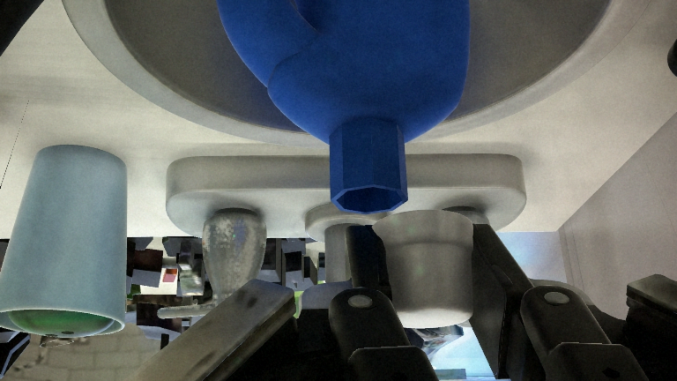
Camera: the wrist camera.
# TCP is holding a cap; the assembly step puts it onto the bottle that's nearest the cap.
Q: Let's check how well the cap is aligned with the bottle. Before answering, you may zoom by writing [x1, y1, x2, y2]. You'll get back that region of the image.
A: [280, 91, 570, 381]
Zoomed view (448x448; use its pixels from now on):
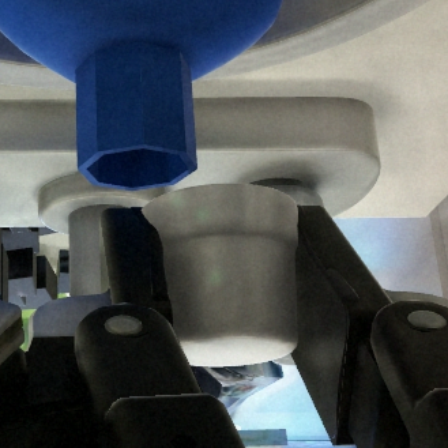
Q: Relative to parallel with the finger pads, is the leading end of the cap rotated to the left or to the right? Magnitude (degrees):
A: right, 1°
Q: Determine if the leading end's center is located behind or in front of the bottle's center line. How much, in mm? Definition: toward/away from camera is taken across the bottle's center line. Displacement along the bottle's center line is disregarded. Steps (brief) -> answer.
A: Leading end at [217, 212], bottle at [137, 169]
Gap along the axis ≈ 9.2 mm
Pushed straight on, it lands at [213, 159]
Its miss has a component of 5.0 px toward the viewer
Scale that way ≈ 2.33 px/mm
Offset = 5.0 / 2.33 = 2.1 mm
So: in front, 2.1 mm
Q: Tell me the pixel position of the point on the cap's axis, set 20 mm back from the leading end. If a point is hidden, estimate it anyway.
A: [226, 333]
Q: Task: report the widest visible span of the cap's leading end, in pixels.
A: 158 px
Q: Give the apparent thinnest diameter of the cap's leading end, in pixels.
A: 55 px
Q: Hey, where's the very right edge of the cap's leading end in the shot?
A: [296, 207]
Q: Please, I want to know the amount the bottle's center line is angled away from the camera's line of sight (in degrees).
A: 67°
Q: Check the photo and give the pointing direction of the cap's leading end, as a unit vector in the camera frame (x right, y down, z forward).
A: [-0.02, -0.91, 0.41]
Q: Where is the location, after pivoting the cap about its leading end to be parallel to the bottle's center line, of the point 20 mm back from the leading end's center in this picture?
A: [227, 333]
